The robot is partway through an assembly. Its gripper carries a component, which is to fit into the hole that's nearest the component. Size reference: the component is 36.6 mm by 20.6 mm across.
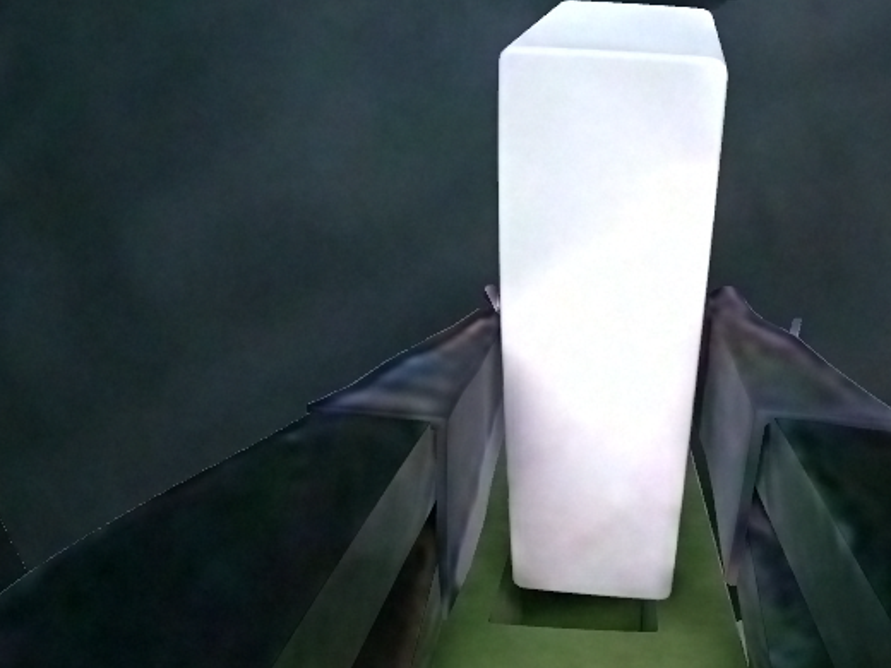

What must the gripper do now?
Swing the component's tail end 20° to the far side, pivoting on its leading end. Roll it 3° counterclockwise, as seen from its tail end. Move the component 0.0031 m left and 0.0034 m to the near side. Then push it straight in.

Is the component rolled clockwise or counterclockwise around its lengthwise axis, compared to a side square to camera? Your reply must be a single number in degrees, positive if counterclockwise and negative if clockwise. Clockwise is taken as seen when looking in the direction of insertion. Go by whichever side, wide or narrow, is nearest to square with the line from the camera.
-3

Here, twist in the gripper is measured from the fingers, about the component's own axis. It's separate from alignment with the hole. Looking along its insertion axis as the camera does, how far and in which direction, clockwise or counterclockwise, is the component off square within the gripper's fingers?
It's 4° clockwise off square in the fingers.

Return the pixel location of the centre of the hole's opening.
[579, 564]

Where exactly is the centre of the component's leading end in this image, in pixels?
[602, 504]

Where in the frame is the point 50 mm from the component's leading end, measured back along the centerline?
[617, 179]

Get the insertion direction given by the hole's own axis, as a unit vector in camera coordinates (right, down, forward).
[-0.05, 0.99, 0.10]

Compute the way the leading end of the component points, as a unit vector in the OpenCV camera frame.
[-0.06, 0.90, 0.43]

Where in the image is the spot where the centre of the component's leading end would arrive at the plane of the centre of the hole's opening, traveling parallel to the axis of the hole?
[600, 554]
